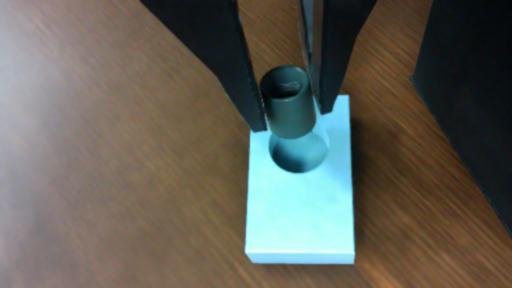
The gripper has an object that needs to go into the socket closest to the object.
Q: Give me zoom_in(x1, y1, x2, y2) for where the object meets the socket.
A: zoom_in(230, 50, 380, 200)
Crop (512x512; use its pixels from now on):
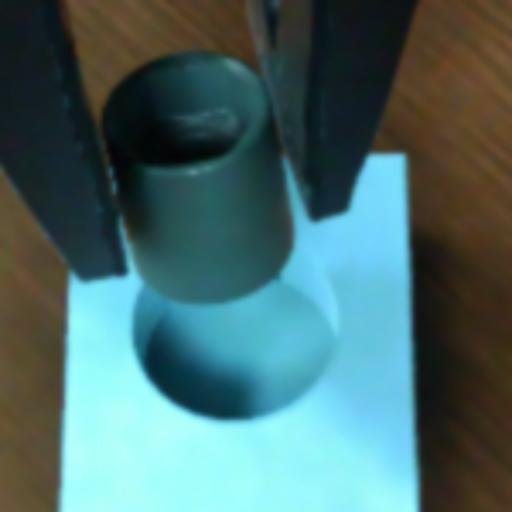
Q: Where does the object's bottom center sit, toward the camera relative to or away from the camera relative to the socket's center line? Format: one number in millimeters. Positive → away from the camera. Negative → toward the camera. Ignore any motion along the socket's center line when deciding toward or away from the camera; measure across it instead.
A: +2.4
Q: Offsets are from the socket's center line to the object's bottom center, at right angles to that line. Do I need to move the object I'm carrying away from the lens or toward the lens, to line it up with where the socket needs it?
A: I need to move it toward the lens.
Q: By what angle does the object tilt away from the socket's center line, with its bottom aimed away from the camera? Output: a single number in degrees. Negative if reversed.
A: -15
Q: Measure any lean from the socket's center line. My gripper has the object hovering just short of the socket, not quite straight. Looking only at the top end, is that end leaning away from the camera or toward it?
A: Away from the camera.
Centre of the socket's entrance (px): (234, 323)
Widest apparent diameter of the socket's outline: 208 px
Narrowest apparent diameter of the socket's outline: 189 px
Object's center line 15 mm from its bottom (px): (191, 137)
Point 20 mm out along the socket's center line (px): (219, 238)
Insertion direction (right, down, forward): [0.14, 0.40, 0.91]
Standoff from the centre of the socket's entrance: 14.1 mm
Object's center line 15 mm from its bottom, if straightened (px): (200, 172)
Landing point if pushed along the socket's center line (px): (223, 303)
